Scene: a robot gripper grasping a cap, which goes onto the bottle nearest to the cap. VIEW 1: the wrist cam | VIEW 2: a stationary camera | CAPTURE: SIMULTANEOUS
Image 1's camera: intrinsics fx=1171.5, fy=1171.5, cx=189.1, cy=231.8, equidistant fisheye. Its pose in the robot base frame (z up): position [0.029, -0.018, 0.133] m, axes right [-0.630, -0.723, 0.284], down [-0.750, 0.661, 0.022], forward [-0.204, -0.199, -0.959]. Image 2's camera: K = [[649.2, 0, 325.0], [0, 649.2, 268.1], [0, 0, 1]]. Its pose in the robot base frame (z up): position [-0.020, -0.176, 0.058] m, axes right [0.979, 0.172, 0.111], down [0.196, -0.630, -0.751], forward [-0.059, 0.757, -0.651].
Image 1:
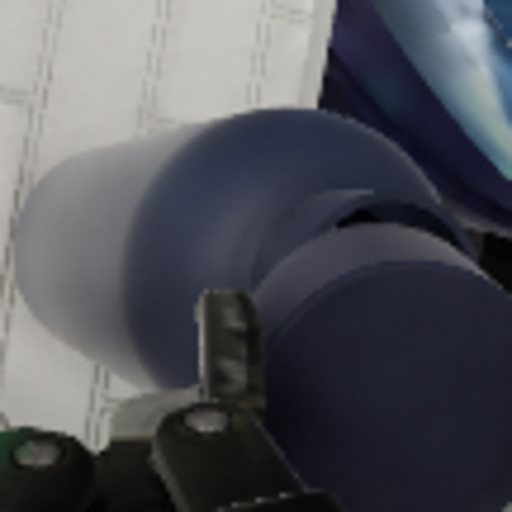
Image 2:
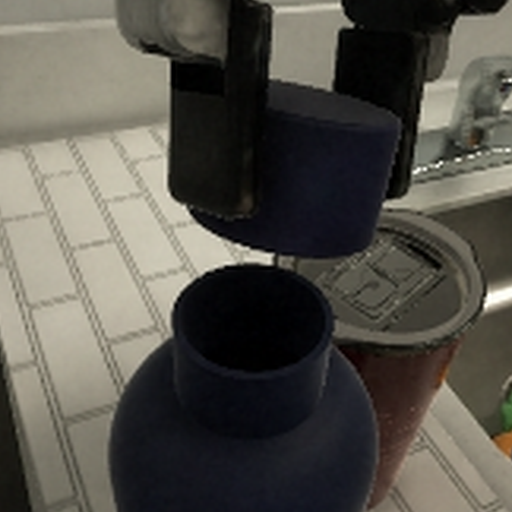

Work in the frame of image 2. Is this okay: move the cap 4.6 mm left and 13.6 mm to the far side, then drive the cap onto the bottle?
No. That move goes the wrong way. Tilt the cap's tail end 6 degrees left and 17 degrees to the near side, pivoting on its leading end. Shift the cap 4.6 mm left and 13.6 mm to the near side. Then push it straight on.
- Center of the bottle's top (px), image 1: (392, 295)
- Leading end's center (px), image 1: (371, 356)
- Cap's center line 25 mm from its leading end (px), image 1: (402, 411)
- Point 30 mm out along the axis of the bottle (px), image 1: (481, 310)
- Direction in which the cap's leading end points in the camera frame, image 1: [-0.02, -0.19, 0.98]
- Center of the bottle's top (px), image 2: (254, 315)
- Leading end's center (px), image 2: (281, 220)
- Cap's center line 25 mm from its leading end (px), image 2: (302, 110)
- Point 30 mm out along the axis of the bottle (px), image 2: (260, 207)
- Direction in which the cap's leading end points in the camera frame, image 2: [-0.20, 0.90, 0.39]
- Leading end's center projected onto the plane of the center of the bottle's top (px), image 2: (276, 277)
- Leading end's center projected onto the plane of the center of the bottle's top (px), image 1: (327, 344)

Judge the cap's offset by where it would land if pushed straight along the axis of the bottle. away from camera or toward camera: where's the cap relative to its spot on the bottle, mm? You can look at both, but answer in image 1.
toward camera, 9.9 mm
